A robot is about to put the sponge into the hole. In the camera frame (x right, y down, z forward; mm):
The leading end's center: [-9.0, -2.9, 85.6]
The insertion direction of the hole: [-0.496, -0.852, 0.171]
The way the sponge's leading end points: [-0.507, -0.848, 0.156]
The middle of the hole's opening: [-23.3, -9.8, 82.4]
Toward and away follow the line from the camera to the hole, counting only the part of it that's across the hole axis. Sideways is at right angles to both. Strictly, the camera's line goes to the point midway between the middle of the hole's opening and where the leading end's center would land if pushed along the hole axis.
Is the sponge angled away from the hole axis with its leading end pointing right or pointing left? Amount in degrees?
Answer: Left, 1 deg

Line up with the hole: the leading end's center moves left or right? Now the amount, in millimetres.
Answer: Left, 9.6 mm

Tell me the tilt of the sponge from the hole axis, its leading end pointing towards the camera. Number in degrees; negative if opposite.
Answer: 1

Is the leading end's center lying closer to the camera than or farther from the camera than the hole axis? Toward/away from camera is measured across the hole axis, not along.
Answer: Farther
